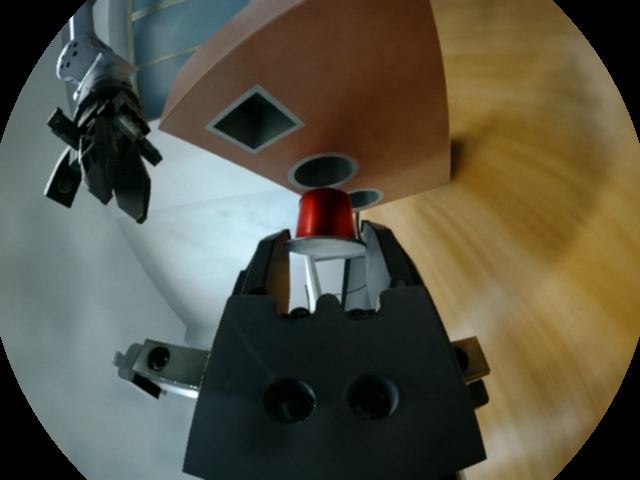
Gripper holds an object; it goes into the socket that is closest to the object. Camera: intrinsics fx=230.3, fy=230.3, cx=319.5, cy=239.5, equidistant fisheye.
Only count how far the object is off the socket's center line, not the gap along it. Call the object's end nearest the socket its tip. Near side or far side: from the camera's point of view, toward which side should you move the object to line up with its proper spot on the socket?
Near side
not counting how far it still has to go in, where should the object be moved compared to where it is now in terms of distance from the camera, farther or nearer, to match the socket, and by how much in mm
nearer, 5 mm
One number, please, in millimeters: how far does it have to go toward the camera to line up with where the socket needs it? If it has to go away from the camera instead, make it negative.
+5 mm
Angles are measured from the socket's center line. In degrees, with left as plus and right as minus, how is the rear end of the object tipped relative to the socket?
+9.7°
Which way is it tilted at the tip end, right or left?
right
